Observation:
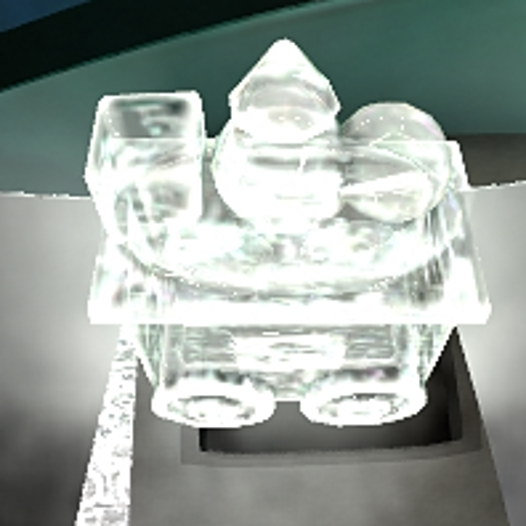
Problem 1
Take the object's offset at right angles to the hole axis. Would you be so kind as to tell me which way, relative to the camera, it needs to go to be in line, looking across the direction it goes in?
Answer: Toward the camera
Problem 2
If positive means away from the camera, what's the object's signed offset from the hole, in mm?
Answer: +1.2 mm
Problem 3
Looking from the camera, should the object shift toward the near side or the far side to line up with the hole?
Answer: Near side
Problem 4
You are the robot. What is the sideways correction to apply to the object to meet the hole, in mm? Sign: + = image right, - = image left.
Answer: +8.1 mm
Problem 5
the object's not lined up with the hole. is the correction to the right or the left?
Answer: to the right
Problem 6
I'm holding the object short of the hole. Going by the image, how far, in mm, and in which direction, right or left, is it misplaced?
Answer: 8.1 mm, left
